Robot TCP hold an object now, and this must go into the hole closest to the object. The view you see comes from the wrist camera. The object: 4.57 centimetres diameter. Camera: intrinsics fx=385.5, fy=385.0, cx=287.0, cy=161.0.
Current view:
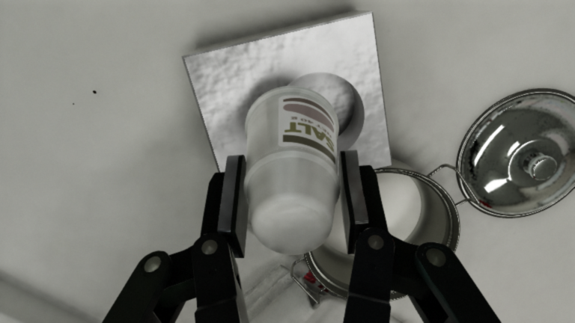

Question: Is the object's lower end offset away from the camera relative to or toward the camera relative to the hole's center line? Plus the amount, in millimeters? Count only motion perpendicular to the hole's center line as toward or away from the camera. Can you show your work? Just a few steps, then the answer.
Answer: Leading end at (291, 128), hole at (318, 118)
Gap along the axis ≈ 19.8 mm
Pushed straight in, it lands at (290, 117)
Its miss has a component of 9.0 px toward the camera
Scale that way ≈ 1.78 px/mm
Offset = 9.0 / 1.78 = 5.1 mm
Answer: 5.1 mm toward
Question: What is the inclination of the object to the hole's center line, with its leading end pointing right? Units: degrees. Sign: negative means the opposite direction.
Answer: 7
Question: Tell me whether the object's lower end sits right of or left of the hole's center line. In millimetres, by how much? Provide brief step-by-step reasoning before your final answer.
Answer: Leading end at (291, 128), hole at (318, 118)
Gap along the axis ≈ 19.8 mm
Pushed straight in, it lands at (290, 117)
Its miss has a component of 27.4 px left
Scale that way ≈ 1.86 px/mm
Offset = 27.4 / 1.86 = 14.7 mm
Answer: 14.7 mm left
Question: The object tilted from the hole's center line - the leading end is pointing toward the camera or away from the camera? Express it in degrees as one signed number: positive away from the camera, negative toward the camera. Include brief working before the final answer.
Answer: Leading end at (291, 128)
50 mm back along its center line: (290, 194)
If it were straight, that would be at (298, 168)
The difference has a component of 24.0 px away from the camera
At about 2.4 px/mm, that's 24.0 / 2.4 = 10.0 mm
Its rear end leans asin(10.0 / 50) = 12° that way, so its leading end points toward the camera
Answer: -12
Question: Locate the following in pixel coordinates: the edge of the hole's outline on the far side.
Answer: (329, 159)
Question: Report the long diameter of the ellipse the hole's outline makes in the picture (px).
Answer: 93
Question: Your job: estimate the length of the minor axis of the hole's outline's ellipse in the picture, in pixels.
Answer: 88
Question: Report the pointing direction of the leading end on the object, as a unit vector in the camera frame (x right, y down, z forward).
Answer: [0.02, -0.57, 0.82]
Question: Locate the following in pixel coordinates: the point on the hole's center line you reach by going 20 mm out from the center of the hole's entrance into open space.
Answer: (323, 129)
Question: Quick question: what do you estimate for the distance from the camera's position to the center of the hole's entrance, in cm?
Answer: 21.0 cm
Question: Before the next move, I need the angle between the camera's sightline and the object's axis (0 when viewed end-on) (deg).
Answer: 30
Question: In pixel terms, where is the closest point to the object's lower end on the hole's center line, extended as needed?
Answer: (323, 129)
